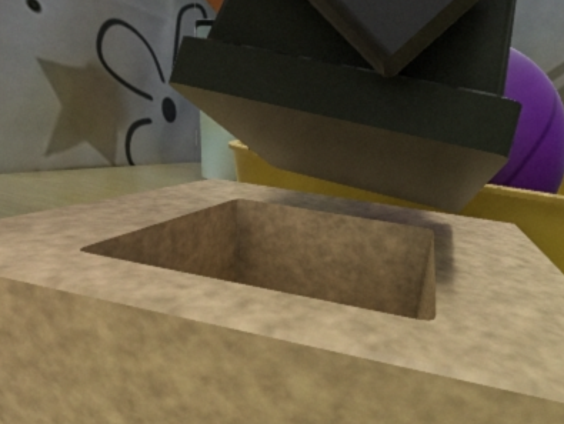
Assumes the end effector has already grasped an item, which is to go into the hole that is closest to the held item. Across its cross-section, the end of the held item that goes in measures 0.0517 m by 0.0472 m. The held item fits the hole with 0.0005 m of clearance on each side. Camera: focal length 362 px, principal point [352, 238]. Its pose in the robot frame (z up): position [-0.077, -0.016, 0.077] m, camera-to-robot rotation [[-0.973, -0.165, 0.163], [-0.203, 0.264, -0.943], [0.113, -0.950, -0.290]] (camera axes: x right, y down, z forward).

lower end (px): [348, 164]
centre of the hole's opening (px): [299, 237]
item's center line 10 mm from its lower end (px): [361, 117]
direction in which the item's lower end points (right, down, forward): [-0.27, 0.96, -0.05]
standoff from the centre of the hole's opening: 14.5 mm
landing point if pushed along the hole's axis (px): [341, 232]
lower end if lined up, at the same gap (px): [305, 162]
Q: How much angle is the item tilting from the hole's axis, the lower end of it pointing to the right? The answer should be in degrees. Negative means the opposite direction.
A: -11
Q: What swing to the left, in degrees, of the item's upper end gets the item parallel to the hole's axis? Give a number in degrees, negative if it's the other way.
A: +11
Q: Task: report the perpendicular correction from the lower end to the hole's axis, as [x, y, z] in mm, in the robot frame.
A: [6.5, 8.3, 0.0]
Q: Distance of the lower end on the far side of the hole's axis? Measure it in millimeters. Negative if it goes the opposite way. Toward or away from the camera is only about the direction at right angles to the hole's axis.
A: +6.3
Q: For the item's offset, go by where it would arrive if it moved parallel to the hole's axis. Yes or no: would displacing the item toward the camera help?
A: Yes
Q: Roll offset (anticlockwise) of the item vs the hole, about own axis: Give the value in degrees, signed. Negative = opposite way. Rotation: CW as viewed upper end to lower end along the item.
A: 0
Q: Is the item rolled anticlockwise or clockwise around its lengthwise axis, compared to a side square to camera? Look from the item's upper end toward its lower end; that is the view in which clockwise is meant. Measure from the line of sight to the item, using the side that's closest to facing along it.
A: clockwise
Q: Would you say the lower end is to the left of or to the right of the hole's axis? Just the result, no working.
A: right
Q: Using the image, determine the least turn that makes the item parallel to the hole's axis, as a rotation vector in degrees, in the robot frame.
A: [-21, 6, 0]
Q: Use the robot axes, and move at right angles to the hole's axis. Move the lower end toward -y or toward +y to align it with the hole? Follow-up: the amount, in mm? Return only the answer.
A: 8.3 mm +y
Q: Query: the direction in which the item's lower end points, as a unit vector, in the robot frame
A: [0.10, 0.35, -0.93]
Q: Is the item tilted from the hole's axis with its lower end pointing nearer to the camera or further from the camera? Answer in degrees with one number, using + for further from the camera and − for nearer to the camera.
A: -19
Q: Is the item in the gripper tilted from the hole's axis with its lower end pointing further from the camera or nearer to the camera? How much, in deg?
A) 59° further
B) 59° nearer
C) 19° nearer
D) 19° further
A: C
